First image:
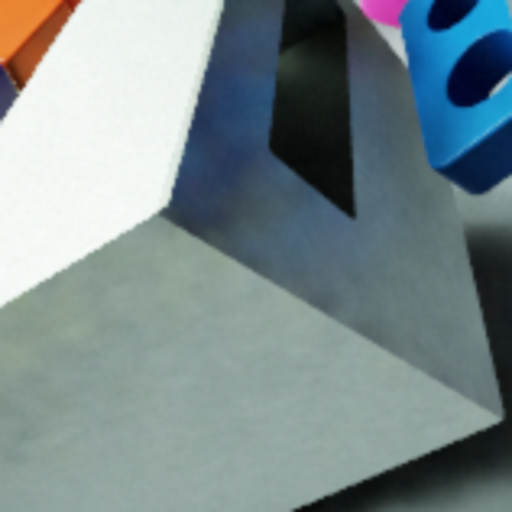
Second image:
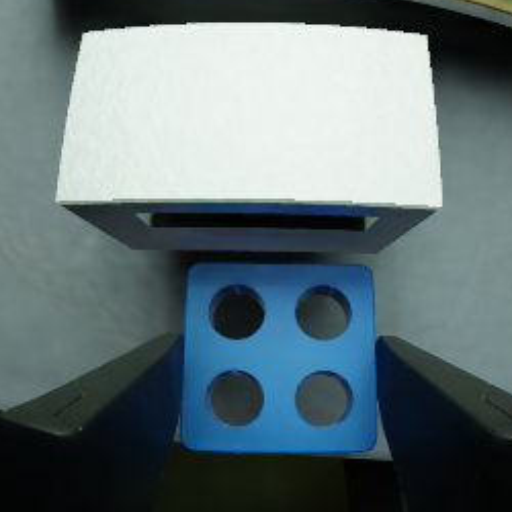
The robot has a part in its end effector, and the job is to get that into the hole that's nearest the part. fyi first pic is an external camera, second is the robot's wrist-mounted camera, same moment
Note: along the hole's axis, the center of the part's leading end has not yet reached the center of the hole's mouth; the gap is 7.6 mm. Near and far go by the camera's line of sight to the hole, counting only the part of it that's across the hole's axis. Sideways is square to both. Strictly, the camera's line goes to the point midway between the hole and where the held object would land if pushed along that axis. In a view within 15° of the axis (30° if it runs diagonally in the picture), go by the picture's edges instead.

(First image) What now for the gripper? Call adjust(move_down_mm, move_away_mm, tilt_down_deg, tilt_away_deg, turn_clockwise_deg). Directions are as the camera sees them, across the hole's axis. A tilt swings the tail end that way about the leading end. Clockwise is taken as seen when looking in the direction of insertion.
adjust(-12.2, -13.5, 9, 5, 1)

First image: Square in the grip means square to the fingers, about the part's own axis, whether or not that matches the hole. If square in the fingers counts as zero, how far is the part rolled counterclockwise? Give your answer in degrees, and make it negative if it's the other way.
0.5
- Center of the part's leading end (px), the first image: [427, 95]
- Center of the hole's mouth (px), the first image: [318, 61]
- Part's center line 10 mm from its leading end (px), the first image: [474, 56]
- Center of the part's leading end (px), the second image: [280, 267]
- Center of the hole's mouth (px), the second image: [256, 221]
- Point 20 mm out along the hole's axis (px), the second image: [254, 316]
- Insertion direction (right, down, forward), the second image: [0.02, -1.00, 0.07]
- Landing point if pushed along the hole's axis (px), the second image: [280, 237]
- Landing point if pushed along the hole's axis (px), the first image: [388, 117]

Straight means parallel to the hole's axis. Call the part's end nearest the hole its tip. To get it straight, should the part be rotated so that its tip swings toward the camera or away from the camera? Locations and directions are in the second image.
Toward the camera

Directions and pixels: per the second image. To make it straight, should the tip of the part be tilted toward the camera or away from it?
The tip should be tilted 10.3° toward the camera.
